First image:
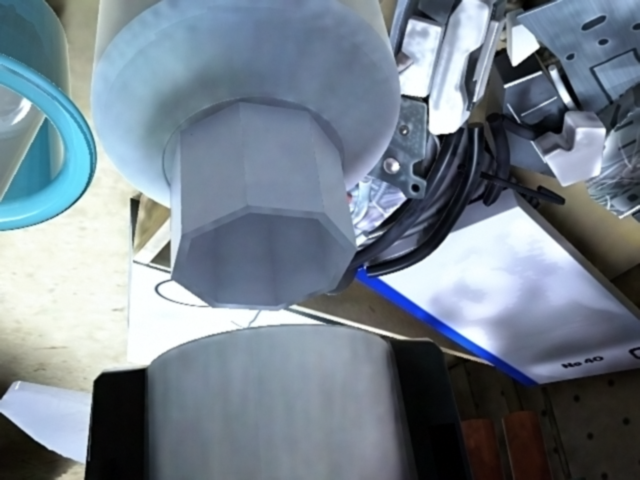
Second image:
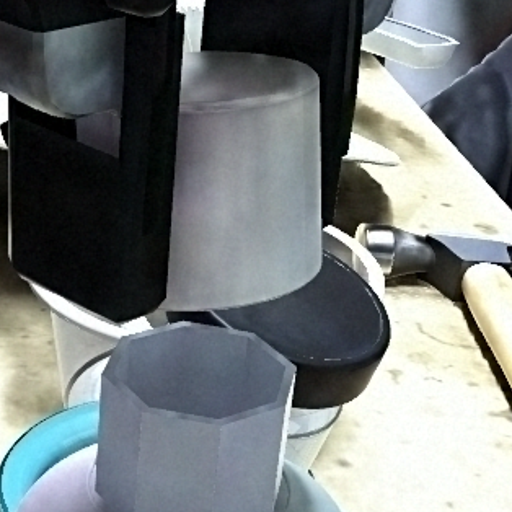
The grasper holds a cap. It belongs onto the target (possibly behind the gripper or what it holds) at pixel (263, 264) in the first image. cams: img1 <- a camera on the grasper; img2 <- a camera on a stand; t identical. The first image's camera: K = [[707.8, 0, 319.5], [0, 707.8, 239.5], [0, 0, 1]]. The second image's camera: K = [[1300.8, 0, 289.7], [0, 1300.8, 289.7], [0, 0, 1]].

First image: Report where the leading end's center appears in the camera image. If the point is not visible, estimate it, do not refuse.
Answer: (269, 365)
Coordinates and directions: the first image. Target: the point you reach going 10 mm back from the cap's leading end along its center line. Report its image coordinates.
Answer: (276, 441)
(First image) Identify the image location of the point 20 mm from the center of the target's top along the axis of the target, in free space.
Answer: (275, 393)
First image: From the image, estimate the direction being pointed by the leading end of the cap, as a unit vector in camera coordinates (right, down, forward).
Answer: [-0.11, -0.89, 0.44]
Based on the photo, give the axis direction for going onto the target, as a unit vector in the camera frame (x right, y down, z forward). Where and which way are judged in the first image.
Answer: [-0.12, -0.80, 0.59]
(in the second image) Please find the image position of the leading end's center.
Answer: (199, 266)
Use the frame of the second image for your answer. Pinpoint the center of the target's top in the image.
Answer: (201, 369)
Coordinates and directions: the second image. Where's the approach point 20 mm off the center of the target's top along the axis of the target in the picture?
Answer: (214, 237)
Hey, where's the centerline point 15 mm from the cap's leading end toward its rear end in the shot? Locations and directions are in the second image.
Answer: (194, 156)
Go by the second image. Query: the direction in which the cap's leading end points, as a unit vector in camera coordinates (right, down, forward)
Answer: [0.02, 0.93, 0.36]
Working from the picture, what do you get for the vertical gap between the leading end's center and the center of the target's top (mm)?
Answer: 15
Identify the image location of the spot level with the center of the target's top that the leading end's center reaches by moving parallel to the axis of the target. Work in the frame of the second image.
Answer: (191, 362)
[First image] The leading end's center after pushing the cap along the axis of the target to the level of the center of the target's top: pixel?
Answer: (261, 272)
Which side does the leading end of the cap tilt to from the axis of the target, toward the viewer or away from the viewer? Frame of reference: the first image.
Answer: toward
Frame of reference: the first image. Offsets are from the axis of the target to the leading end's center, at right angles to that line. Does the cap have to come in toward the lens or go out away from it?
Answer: in
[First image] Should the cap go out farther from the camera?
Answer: No
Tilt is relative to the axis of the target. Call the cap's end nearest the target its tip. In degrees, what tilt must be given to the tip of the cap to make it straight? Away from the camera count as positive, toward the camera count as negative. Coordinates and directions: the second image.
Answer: +6°
